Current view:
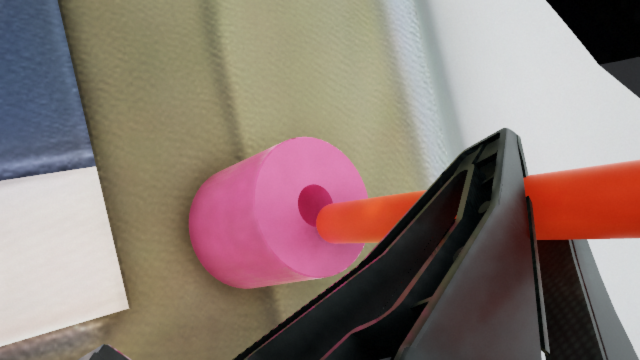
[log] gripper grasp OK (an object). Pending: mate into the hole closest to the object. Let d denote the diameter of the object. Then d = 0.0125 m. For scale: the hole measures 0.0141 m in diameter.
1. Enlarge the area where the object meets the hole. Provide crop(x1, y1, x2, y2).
crop(260, 140, 470, 350)
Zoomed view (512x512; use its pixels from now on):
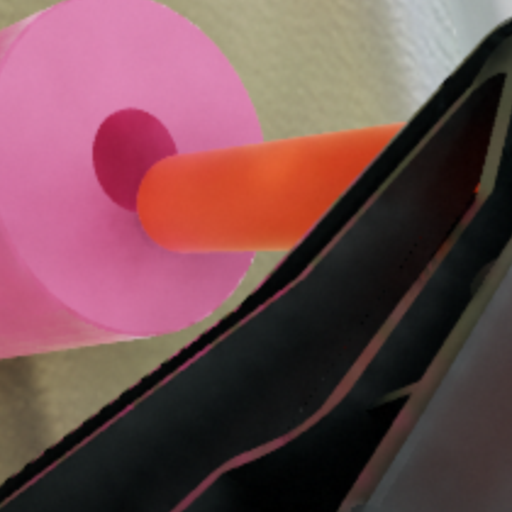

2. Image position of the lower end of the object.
[179, 203]

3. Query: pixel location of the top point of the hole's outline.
[122, 108]

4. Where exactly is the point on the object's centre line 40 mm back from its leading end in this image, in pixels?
[330, 191]

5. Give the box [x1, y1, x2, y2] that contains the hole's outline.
[92, 108, 179, 212]

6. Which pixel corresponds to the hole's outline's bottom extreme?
[150, 211]

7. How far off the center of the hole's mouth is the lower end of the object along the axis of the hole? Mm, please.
6.9 mm

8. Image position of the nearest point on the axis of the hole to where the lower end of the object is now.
[167, 150]

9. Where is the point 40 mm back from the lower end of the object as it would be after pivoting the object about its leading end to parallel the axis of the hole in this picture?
[398, 147]

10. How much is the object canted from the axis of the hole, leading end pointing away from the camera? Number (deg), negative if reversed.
15

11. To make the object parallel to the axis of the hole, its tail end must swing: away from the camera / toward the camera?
Away

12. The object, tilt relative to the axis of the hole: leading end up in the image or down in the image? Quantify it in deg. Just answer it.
Up, 3 degrees
